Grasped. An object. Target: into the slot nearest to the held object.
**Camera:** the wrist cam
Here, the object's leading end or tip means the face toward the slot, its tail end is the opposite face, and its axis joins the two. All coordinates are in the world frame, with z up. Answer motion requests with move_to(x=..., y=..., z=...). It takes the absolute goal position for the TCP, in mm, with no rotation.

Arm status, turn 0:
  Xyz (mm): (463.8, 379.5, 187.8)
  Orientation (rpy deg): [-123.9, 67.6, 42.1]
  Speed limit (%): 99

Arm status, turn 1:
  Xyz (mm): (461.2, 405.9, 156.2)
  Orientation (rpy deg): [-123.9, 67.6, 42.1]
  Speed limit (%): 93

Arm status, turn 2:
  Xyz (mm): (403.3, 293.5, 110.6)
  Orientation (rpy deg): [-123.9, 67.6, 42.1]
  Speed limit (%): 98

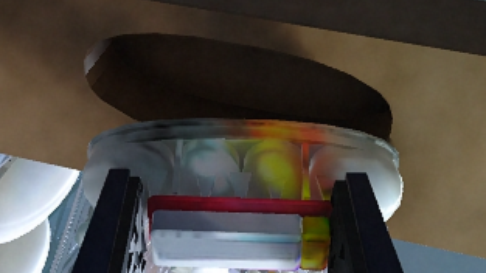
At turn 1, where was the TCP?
(461.2, 405.9, 156.2)
